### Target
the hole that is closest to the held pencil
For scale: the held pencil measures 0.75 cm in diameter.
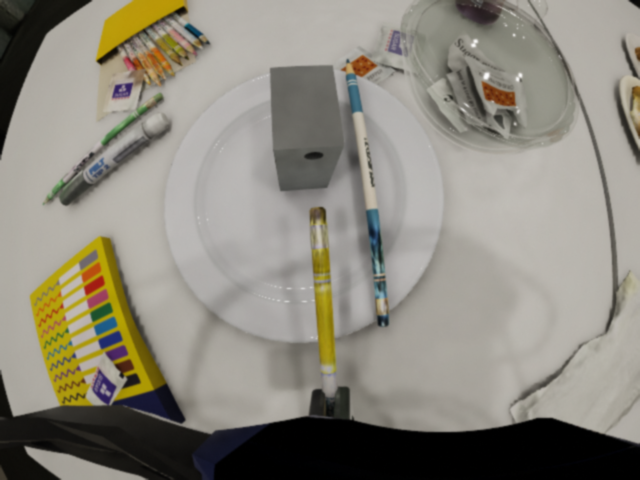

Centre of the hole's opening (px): (313, 155)
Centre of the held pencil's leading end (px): (317, 207)
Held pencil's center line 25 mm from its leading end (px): (321, 267)
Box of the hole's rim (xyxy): [304, 152, 323, 159]
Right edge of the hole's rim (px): (323, 155)
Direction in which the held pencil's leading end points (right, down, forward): [-0.07, -1.00, -0.02]
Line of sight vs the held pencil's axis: 84°
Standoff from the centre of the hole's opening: 25.4 mm
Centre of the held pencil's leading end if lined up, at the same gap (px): (319, 210)
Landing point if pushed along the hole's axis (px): (311, 151)
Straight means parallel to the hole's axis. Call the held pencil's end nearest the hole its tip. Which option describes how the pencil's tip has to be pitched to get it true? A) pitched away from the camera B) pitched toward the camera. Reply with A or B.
A
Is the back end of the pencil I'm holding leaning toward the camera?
No.
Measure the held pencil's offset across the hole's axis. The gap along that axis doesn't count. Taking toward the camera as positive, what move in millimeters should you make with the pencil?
-5.4 mm
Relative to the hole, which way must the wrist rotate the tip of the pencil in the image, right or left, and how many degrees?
Left, 2 degrees
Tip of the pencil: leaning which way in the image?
Right
